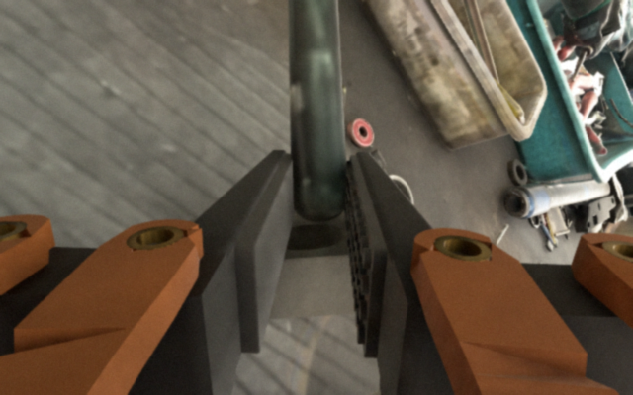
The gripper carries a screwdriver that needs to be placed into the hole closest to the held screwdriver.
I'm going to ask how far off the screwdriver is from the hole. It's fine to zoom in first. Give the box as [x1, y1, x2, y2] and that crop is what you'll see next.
[210, 0, 520, 310]
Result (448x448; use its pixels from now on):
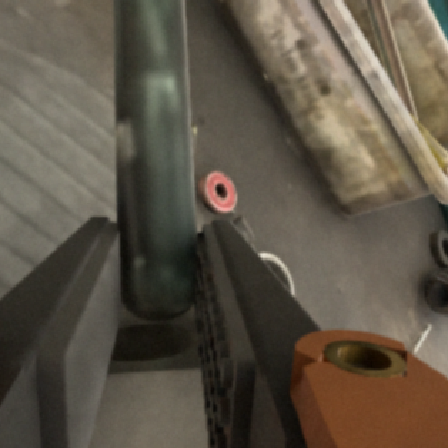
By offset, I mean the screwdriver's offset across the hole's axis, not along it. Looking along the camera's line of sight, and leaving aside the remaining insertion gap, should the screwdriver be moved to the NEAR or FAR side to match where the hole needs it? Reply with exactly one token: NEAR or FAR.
NEAR
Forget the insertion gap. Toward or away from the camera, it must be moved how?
Toward the camera
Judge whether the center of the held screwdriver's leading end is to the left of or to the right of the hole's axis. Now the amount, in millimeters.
4.2 mm right
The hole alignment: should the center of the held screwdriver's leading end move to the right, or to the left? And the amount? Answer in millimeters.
4.2 mm left
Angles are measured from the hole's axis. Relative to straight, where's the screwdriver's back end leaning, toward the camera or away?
It's leaning toward the camera.
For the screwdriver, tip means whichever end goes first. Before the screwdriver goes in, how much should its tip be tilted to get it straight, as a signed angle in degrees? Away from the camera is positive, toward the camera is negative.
-3°
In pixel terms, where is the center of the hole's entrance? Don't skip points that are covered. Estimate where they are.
(142, 341)
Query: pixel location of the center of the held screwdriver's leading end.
(160, 318)
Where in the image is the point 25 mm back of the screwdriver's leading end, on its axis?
(153, 210)
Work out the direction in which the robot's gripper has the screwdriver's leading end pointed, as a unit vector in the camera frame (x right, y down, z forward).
[0.06, 0.92, 0.38]
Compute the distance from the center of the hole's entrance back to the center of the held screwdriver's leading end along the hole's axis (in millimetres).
1.3
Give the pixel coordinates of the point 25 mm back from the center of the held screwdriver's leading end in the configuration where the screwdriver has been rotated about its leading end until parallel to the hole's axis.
(155, 208)
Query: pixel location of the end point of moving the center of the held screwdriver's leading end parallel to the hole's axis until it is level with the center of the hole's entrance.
(160, 324)
